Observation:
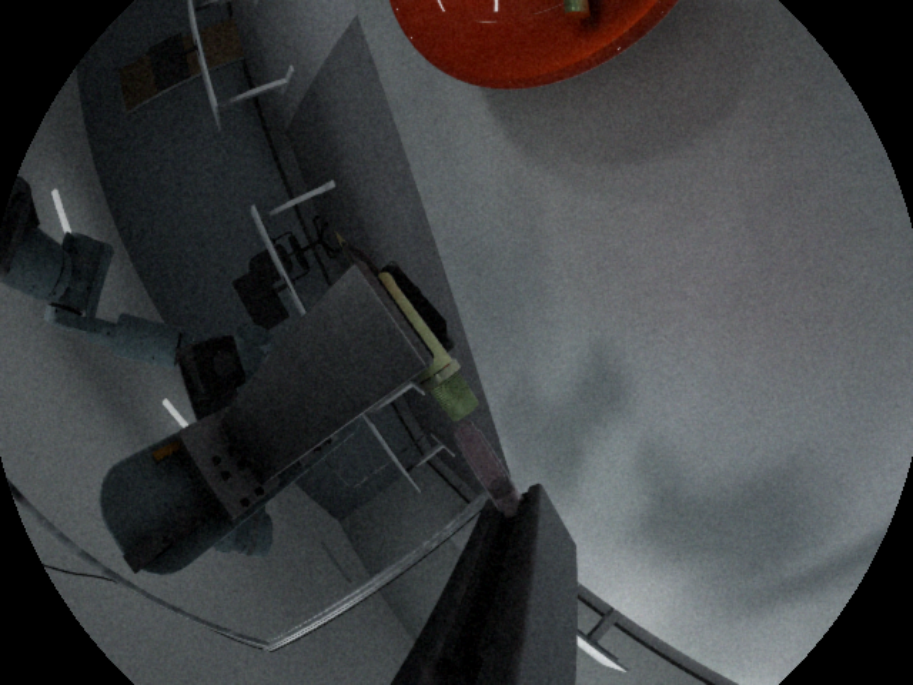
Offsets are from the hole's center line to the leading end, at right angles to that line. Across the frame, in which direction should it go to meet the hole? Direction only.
right
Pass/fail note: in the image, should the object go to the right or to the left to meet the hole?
To the right
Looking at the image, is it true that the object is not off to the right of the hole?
Yes
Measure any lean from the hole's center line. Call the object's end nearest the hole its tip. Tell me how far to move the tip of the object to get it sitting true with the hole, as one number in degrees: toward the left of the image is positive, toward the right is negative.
5°
